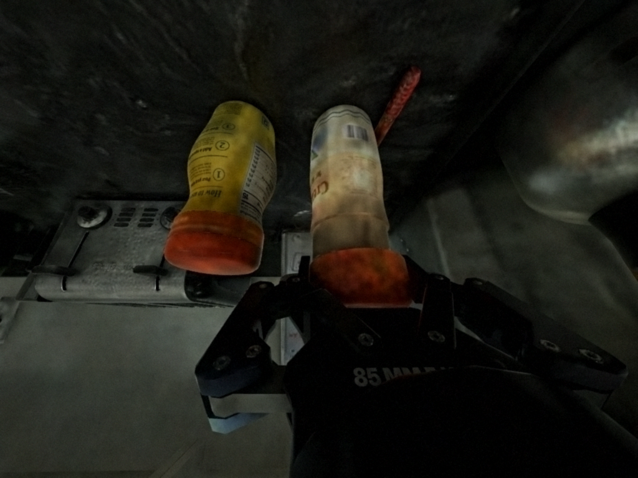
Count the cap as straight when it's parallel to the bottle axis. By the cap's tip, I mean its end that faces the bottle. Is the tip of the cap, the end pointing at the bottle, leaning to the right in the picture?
No
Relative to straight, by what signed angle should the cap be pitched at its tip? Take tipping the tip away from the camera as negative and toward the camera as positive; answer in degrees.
+5.4°
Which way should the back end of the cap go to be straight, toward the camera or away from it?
Away from the camera, by 5.4°.
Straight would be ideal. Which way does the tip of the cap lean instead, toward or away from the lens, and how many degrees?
Away from the lens, 5.4°
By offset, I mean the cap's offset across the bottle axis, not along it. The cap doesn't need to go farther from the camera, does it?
Yes, it does.
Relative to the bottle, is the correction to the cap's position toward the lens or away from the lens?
Away from the lens
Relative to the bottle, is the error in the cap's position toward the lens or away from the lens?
Toward the lens
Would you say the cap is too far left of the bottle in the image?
No
